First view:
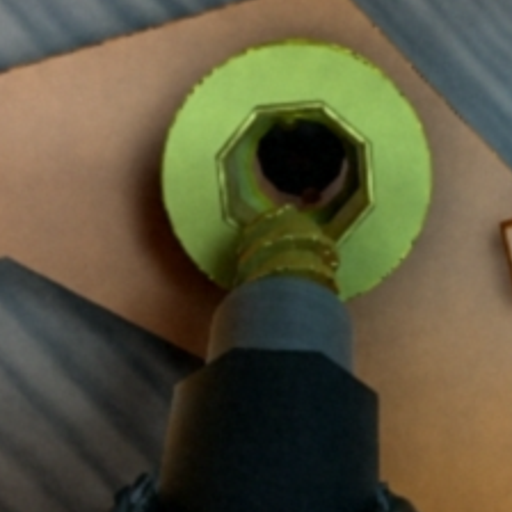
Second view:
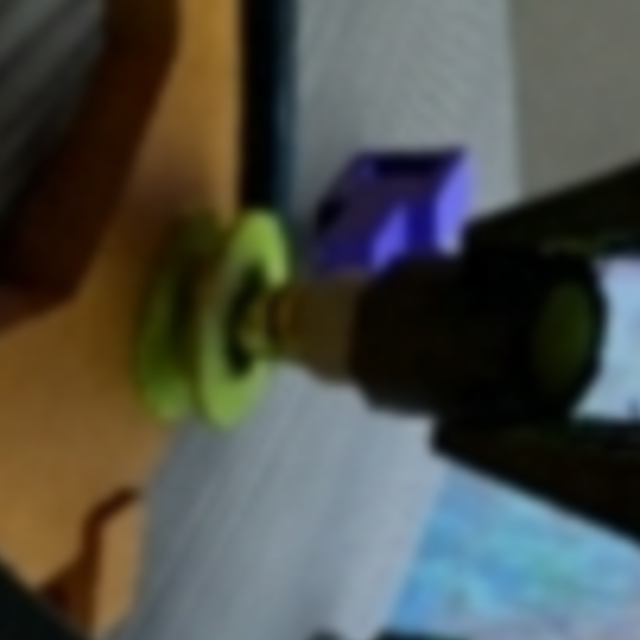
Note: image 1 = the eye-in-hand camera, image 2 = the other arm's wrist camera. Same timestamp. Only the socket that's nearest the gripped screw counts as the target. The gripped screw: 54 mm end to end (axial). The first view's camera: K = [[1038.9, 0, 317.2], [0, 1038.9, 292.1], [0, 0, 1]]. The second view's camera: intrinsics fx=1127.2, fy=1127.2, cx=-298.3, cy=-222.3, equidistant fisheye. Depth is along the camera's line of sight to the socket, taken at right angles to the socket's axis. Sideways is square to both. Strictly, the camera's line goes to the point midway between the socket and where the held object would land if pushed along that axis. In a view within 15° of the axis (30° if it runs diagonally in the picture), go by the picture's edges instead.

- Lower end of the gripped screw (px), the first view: x=290, y=237
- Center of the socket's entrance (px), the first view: x=296, y=181
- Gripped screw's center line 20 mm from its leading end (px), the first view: x=281, y=358
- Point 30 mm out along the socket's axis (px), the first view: x=288, y=232
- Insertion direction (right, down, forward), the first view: [0.00, -0.27, 0.96]
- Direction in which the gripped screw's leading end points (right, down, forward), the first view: [0.03, -0.70, 0.71]
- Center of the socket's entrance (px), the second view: x=250, y=320
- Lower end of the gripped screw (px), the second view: x=264, y=320
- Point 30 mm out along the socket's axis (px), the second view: x=437, y=336
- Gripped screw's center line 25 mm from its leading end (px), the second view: x=387, y=331
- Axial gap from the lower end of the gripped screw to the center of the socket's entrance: 4.6 mm
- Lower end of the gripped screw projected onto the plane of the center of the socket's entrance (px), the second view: x=236, y=317
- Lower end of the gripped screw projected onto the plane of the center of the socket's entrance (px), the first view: x=291, y=229
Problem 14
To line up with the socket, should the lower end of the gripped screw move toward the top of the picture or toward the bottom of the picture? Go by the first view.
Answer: Up
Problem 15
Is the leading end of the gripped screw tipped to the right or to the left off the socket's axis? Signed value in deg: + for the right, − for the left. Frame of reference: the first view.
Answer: 2
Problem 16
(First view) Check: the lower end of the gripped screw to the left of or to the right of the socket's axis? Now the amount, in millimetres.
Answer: Left, 0.6 mm
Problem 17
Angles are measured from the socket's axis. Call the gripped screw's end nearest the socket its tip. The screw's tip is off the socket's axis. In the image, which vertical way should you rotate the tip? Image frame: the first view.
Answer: Down
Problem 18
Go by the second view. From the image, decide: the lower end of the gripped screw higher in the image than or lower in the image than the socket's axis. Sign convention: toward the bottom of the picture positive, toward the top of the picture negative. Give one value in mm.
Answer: -0.2
